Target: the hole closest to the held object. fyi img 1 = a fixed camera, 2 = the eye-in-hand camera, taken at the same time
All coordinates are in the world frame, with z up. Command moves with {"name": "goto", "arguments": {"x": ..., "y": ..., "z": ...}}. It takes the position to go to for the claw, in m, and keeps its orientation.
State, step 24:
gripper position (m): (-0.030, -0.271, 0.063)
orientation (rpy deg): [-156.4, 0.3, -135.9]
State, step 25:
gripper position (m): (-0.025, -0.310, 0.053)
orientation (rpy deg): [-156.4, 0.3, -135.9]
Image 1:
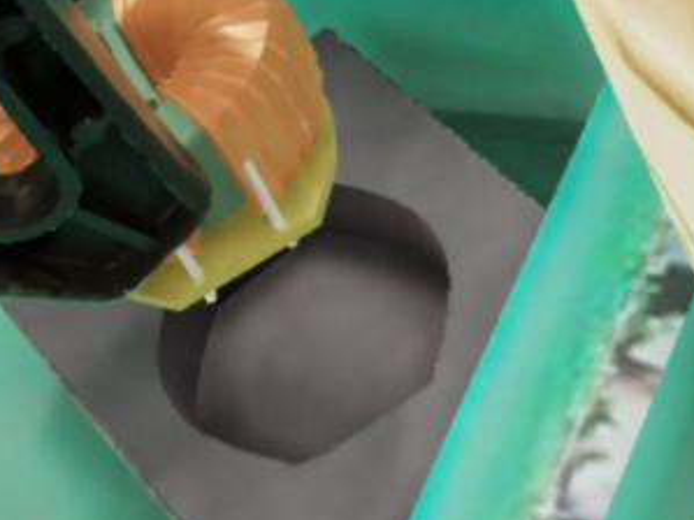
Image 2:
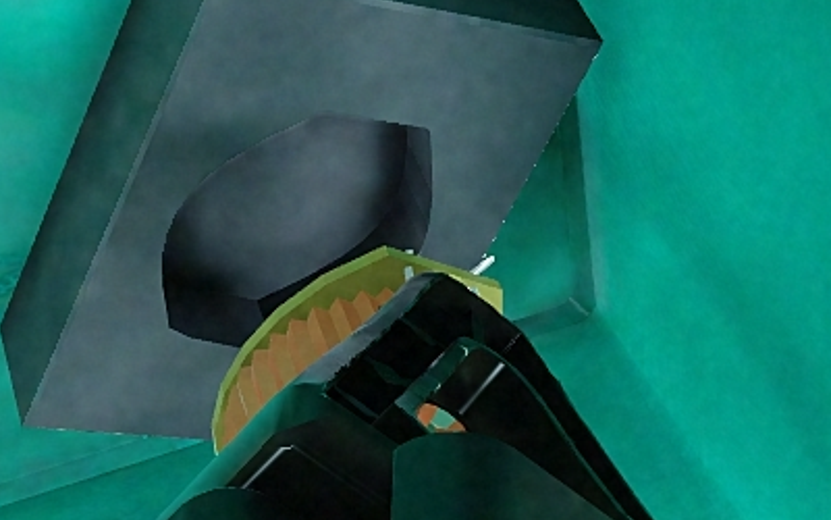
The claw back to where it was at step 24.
{"name": "goto", "arguments": {"x": -0.030, "y": -0.271, "z": 0.063}}

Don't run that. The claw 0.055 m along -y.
{"name": "goto", "arguments": {"x": -0.025, "y": -0.365, "z": 0.053}}
